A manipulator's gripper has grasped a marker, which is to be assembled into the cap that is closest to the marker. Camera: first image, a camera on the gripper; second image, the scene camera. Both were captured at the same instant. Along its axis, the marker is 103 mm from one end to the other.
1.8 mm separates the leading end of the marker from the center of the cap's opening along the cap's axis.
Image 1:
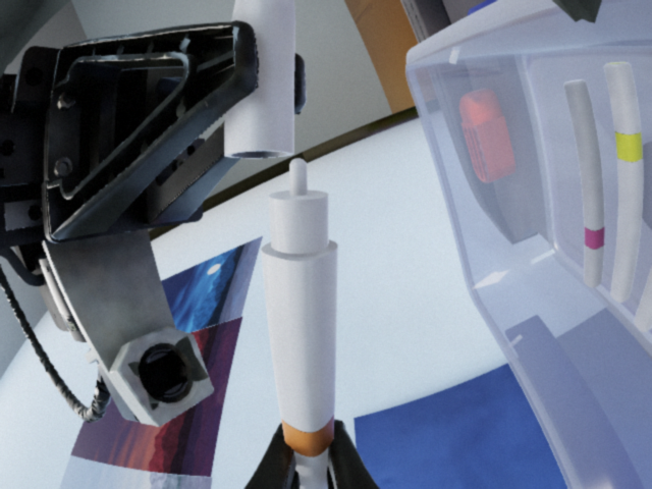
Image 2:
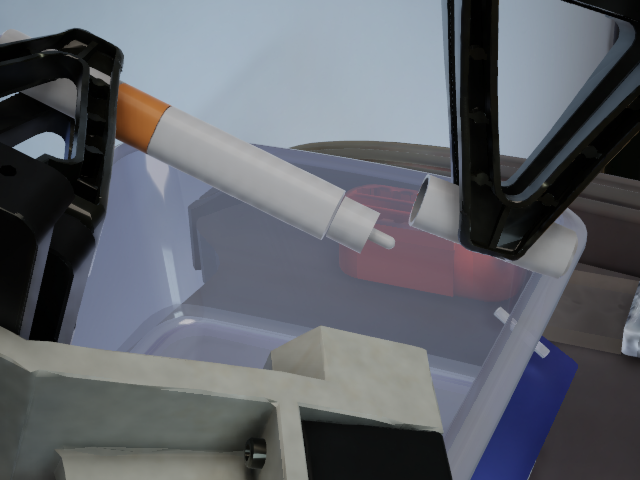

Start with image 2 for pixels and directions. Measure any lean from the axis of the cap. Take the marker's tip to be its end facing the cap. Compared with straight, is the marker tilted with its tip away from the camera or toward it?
It's tilted with its tip toward the camera.
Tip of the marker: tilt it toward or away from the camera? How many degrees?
Away, 7°
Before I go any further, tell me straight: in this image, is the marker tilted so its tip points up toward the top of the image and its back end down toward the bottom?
No
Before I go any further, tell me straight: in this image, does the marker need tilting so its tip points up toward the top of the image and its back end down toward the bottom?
Yes
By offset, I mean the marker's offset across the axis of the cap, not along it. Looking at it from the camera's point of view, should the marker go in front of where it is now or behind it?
behind
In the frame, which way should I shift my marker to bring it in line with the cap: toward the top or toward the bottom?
top
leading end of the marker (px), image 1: (298, 157)
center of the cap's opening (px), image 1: (259, 154)
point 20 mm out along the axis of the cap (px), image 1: (261, 254)
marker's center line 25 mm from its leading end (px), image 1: (301, 292)
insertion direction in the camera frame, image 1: [-0.01, -0.98, -0.18]
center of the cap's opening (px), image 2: (419, 200)
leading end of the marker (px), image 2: (394, 245)
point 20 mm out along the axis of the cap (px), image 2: (338, 169)
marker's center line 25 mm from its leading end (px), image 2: (297, 197)
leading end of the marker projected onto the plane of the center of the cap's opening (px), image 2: (402, 248)
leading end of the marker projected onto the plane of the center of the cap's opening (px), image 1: (298, 147)
